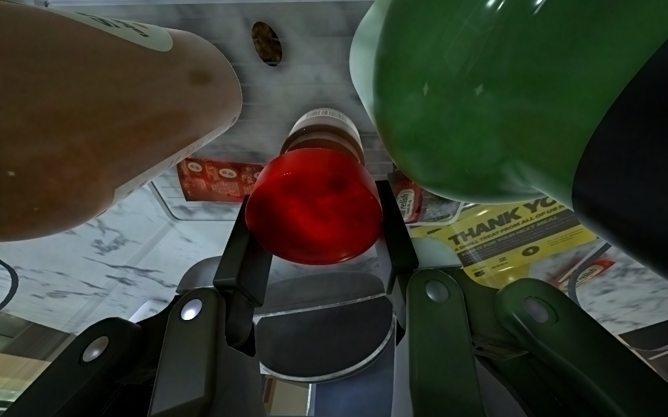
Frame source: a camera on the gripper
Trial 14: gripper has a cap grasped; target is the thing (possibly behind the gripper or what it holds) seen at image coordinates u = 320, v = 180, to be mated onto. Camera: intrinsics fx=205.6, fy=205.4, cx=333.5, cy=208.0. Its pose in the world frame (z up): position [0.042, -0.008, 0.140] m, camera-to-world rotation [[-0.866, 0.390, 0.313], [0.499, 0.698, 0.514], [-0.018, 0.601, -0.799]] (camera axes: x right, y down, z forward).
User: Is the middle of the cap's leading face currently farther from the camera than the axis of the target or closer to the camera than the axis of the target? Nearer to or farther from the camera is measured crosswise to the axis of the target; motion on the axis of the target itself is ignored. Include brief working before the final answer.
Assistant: Leading end at x=317, y=203, target at x=320, y=180
Gap along the axis ≈ 24.0 mm
Pushed straight on, it lands at x=321, y=173
Its miss has a component of 6.9 px closer to the camera
Scale that way ≈ 1.89 px/mm
Offset = 6.9 / 1.89 = 3.7 mm
So: closer
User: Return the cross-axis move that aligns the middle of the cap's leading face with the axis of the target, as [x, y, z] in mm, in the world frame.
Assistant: [2.4, 2.8, 0.0]
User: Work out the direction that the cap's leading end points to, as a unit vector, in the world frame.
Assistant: [-0.03, -0.09, -1.00]
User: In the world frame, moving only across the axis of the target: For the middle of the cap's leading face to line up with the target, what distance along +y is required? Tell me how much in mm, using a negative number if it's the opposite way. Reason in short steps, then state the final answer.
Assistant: Move right ≈ 0.0 mm, along [-0.77, 0.63, 0.00]
Move farther from the camera ≈ 3.7 mm, along [0.63, 0.77, 0.00]
y: 0.0 × 0.63 + 3.7 × 0.77 = 2.8 mm
So: 2.8
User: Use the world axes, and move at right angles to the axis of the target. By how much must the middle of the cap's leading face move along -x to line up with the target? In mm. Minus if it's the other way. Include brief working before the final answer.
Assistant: Move right ≈ 0.0 mm, along [-0.77, 0.63, 0.00]
Move farther from the camera ≈ 3.7 mm, along [0.63, 0.77, 0.00]
x: 0.0 × -0.77 + 3.7 × 0.63 = 2.3 mm
So: -2.3
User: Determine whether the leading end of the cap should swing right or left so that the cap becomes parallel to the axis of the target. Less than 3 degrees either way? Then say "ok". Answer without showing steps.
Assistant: ok
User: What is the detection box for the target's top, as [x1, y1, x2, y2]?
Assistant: [278, 138, 362, 213]
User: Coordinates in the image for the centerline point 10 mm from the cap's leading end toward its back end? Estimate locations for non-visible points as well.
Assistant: x=315, y=223
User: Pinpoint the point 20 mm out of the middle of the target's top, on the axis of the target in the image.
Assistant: x=316, y=205
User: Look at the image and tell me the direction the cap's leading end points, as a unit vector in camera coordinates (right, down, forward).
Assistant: [0.00, -0.68, 0.74]
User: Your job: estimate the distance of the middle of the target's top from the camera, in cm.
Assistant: 9.8 cm
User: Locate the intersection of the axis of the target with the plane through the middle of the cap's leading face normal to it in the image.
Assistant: x=316, y=211
